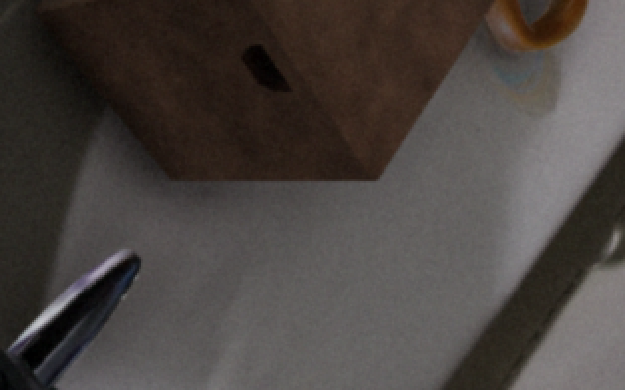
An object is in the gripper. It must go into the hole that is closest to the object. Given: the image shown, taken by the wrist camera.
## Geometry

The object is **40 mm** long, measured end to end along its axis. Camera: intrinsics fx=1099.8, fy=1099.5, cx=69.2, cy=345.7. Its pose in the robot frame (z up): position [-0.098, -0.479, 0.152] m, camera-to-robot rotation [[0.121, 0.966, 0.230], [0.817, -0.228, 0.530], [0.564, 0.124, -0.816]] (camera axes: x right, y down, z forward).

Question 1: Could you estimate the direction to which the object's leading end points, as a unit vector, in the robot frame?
[-0.62, 0.75, 0.24]

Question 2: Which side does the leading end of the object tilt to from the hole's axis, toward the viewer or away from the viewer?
Toward
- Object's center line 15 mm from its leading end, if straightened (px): (65,344)

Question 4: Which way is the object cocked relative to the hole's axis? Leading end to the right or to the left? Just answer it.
Right

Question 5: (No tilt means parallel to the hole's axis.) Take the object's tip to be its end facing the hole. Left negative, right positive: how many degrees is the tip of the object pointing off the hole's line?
7°
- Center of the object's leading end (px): (131,251)

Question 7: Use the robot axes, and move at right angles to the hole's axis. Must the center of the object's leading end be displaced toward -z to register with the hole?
Yes
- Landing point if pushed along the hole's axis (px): (266,62)

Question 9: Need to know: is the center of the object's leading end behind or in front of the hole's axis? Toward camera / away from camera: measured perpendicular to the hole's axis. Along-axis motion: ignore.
In front
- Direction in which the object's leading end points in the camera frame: [0.67, -0.74, 0.06]

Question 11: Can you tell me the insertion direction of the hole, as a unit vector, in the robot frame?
[-0.63, 0.78, 0.00]
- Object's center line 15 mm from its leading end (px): (52,339)
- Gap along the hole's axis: 33.6 mm
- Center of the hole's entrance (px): (263,69)
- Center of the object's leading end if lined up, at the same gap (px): (129,257)
